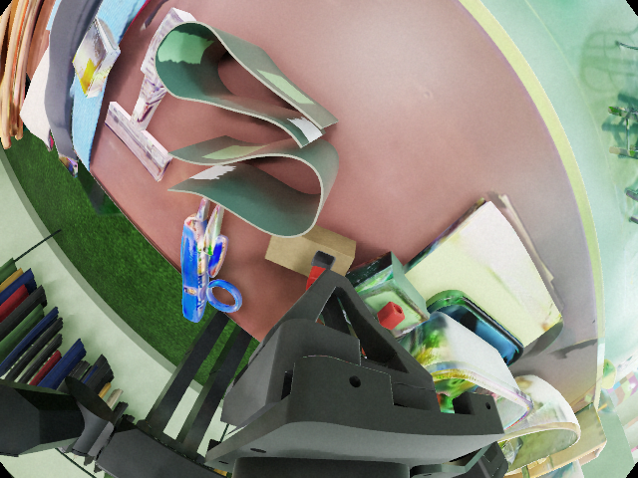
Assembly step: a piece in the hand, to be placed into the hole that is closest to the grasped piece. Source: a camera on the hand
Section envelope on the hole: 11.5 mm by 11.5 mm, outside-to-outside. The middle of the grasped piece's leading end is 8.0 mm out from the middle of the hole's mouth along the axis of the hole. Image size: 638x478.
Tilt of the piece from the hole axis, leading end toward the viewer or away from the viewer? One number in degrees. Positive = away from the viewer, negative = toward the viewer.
0.8

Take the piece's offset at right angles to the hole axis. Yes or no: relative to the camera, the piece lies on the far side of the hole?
Yes

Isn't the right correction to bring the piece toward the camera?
Yes

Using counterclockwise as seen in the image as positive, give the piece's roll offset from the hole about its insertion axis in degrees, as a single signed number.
9.8
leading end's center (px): [320, 274]
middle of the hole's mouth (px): [323, 261]
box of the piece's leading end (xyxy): [309, 264, 331, 284]
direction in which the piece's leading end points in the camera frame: [0.17, -0.45, 0.88]
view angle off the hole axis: 34.0 deg
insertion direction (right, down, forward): [0.18, -0.46, 0.87]
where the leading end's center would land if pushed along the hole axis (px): [322, 266]
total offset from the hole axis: 3.9 mm
